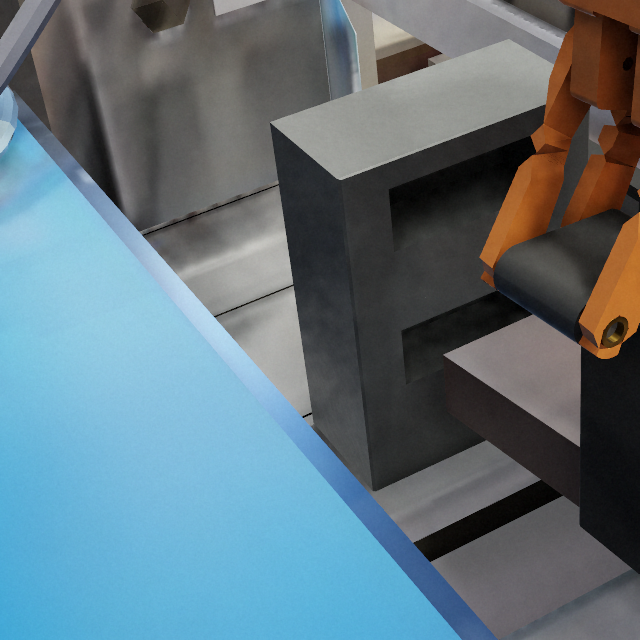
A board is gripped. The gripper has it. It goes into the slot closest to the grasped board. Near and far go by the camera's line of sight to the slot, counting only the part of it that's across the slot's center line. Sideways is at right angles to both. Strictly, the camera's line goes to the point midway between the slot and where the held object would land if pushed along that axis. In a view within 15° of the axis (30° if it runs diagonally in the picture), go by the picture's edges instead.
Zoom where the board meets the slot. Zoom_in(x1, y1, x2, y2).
zoom_in(300, 140, 640, 480)
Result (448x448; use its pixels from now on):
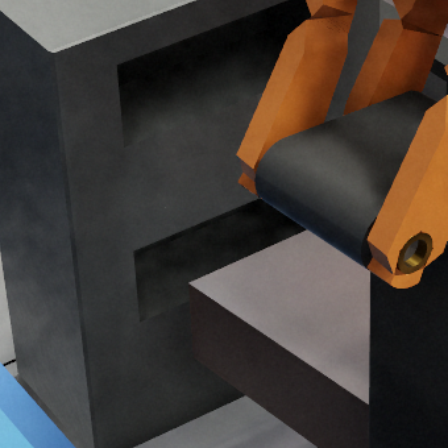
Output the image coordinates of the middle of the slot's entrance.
(232, 246)
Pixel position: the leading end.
(281, 278)
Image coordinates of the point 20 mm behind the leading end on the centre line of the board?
(349, 321)
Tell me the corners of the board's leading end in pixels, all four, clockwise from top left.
(188, 283), (367, 202), (367, 275), (193, 357)
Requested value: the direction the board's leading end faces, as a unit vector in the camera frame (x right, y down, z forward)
[-0.53, -0.39, 0.75]
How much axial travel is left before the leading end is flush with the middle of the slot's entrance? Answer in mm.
15 mm
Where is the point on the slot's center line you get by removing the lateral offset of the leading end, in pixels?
(274, 282)
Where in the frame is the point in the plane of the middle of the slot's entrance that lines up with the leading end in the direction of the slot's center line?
(240, 242)
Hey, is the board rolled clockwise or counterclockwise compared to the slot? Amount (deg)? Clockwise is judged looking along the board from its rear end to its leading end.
clockwise, 3°
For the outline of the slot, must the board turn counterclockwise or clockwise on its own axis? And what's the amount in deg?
counterclockwise, 3°
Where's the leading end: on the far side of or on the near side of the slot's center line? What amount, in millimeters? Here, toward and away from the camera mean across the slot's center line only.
far side, 1 mm
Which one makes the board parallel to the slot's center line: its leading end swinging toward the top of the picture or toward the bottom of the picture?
up
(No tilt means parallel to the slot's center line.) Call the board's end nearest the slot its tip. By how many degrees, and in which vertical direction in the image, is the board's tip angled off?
7° down
